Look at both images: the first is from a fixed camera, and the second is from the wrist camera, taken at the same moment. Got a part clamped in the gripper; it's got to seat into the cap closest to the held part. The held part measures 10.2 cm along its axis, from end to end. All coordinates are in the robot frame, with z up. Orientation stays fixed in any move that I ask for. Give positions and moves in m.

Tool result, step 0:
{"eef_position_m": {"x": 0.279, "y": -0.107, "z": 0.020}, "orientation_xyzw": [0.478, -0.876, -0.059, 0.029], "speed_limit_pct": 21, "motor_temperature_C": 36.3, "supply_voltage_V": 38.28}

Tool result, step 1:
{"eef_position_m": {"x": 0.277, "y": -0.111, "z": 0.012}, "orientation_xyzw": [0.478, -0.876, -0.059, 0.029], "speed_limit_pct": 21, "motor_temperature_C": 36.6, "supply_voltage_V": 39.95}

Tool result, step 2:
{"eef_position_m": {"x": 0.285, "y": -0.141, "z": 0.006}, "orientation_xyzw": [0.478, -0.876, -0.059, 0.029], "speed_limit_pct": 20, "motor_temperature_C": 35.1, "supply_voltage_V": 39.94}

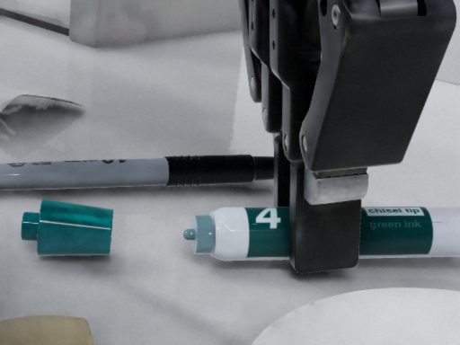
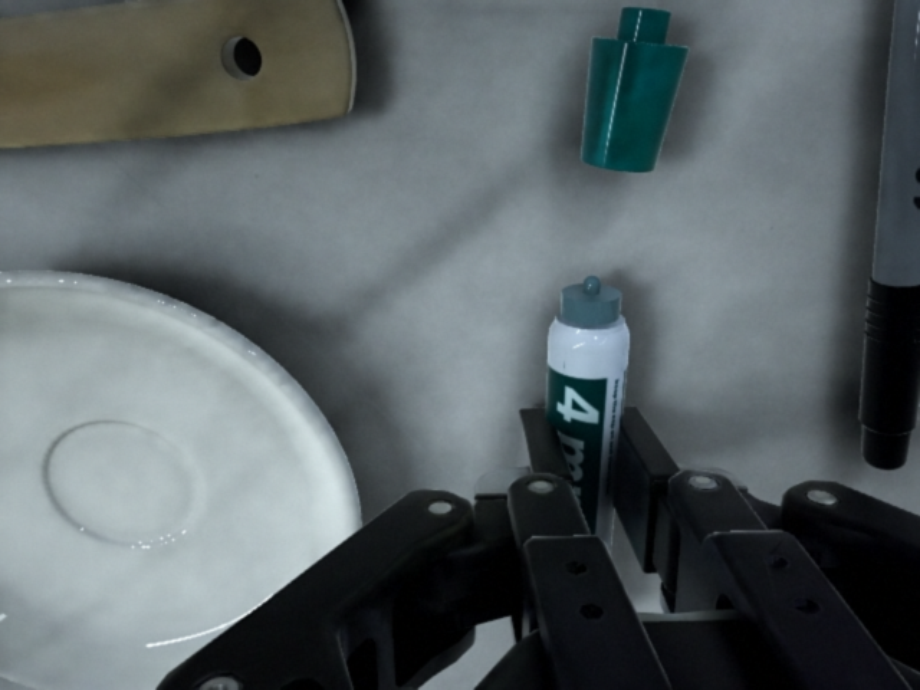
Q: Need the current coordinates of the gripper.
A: {"x": 0.285, "y": -0.141, "z": 0.006}

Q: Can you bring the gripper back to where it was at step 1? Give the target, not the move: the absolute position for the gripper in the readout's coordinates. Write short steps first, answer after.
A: Now at {"x": 0.285, "y": -0.141, "z": 0.006}
Move by {"x": -0.008, "y": 0.030, "z": 0.006}
x: 0.285 - 0.008 = 0.277
y: -0.141 + 0.030 = -0.111
z: 0.006 + 0.006 = 0.012
Final answer: {"x": 0.277, "y": -0.111, "z": 0.012}
